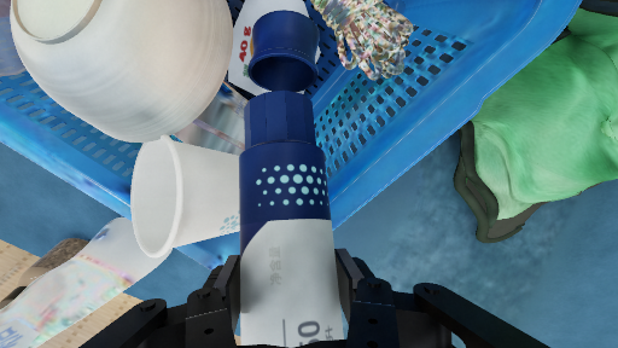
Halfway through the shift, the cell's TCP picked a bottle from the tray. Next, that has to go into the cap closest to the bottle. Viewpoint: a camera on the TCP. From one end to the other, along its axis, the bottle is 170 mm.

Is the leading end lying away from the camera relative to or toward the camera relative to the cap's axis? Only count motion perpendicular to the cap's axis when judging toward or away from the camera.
Toward
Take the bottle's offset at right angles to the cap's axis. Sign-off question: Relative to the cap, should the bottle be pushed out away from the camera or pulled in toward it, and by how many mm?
Out away from the camera, 14 mm
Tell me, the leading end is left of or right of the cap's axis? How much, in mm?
Left, 1 mm
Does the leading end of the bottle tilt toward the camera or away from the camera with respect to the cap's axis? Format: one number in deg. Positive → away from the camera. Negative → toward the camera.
+4
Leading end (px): [278, 109]
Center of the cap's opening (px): [282, 75]
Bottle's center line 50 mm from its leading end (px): [283, 189]
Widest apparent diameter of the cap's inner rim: 63 px
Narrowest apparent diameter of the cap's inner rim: 35 px
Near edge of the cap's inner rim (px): [284, 56]
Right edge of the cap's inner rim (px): [314, 78]
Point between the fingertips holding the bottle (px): [288, 273]
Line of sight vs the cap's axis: 58°
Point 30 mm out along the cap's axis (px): [279, 116]
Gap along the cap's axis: 31 mm
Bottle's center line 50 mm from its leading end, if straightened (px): [272, 190]
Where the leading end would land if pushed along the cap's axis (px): [282, 63]
